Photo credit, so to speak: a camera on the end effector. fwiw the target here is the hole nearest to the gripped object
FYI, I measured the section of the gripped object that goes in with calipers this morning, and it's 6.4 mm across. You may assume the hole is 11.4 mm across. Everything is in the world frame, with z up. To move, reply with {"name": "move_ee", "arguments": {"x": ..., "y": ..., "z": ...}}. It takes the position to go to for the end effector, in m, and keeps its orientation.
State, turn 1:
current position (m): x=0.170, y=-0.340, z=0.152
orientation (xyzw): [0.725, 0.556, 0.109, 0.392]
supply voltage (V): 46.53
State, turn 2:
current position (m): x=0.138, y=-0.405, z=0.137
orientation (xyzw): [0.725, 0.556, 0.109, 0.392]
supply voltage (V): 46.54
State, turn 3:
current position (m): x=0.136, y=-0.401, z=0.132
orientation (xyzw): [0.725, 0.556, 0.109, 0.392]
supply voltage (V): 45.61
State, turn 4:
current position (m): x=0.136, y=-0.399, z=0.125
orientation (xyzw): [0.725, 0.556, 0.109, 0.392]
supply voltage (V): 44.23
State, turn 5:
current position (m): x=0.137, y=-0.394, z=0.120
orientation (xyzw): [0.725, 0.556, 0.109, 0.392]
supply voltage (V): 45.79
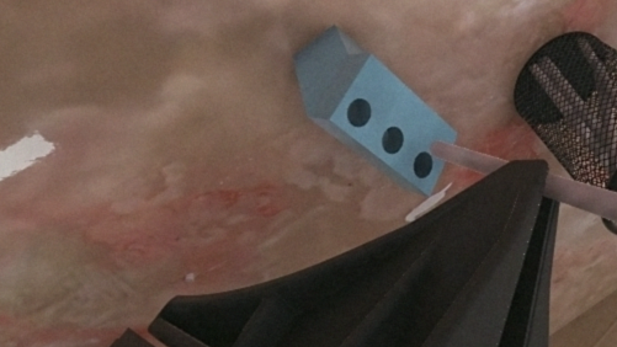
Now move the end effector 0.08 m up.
{"name": "move_ee", "arguments": {"x": 0.137, "y": -0.394, "z": 0.200}}
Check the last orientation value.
[0.725, 0.556, 0.109, 0.392]
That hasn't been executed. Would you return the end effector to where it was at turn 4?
{"name": "move_ee", "arguments": {"x": 0.136, "y": -0.399, "z": 0.125}}
